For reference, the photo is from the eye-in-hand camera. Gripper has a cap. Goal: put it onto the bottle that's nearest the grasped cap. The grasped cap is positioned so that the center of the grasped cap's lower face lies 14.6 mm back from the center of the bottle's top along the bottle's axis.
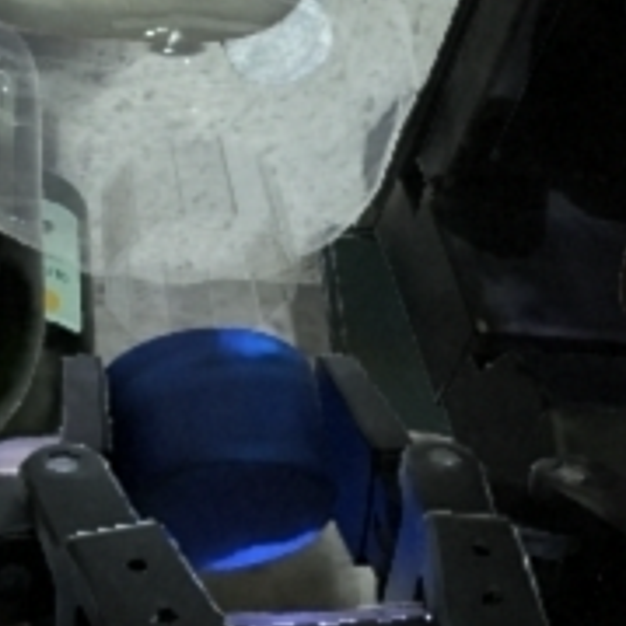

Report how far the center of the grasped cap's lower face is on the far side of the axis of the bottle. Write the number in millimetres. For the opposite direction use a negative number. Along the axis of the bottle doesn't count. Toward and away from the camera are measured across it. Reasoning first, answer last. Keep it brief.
Leading end at (202, 394), bottle at (203, 285)
Gap along the axis ≈ 14.6 mm
Pushed straight on, it lands at (193, 334)
Its miss has a component of 47.0 px further from the camera
Scale that way ≈ 3.52 px/mm
Offset = 47.0 / 3.52 = 13.4 mm
Answer: 13.4
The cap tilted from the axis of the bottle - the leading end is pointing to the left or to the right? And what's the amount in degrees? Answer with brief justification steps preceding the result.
Leading end at (202, 394)
20 mm back along its center line: (213, 490)
If it were straight, that would be at (215, 487)
The difference has a component of 1.9 px to the left
At about 5.81 px/mm, that's 1.9 / 5.81 = 0.3 mm
Its back end leans asin(0.3 / 20) = 1° that way, so its leading end points to the right
Answer: Right, 1°
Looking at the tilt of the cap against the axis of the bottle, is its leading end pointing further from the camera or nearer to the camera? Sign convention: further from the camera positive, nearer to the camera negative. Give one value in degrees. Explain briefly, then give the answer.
If it were straight, the cap would be seen about 54° from end-on
It's seen about 56° from end-on
Its back end leans 56 - 54 = 2° further from the camera, so its leading end points nearer to the camera
Answer: -2
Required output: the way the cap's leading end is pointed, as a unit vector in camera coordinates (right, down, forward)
[-0.03, -0.81, 0.58]
